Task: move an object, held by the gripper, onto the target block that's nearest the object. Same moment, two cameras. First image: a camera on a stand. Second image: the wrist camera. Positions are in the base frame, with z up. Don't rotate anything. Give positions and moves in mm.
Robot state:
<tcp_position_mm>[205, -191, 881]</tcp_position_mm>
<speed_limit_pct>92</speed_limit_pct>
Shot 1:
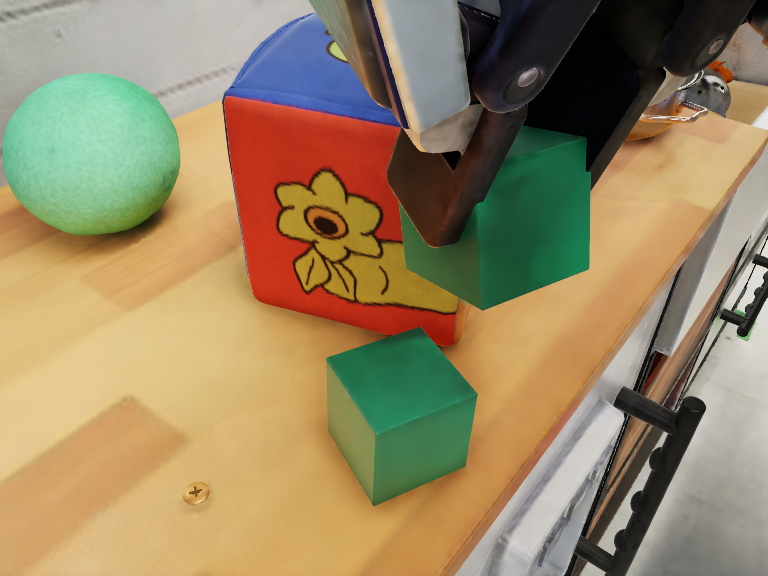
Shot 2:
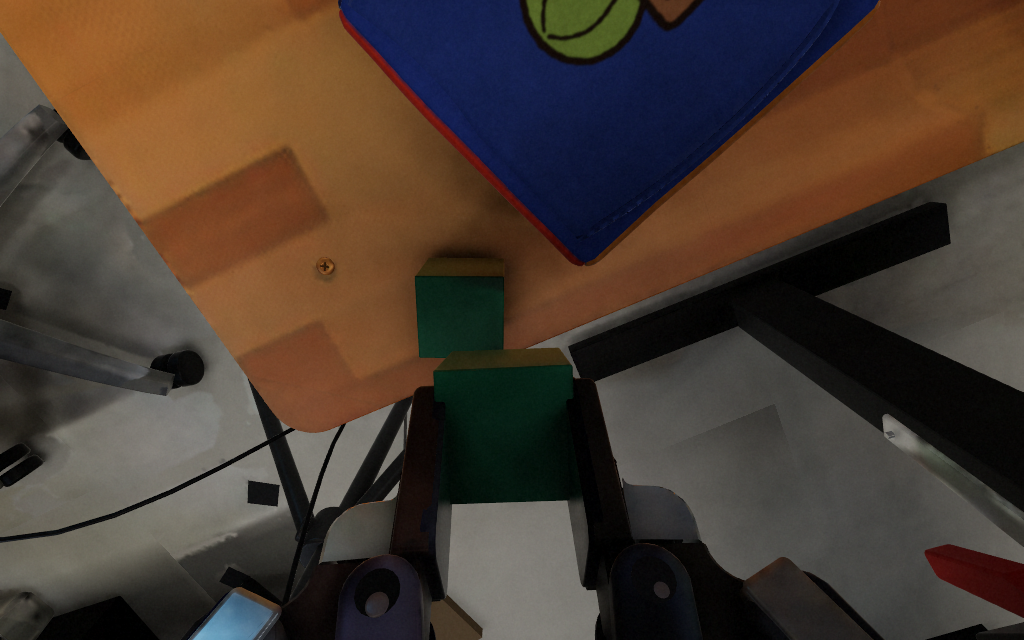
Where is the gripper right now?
[205, -191, 881]

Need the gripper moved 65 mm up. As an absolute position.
[205, -191, 946]
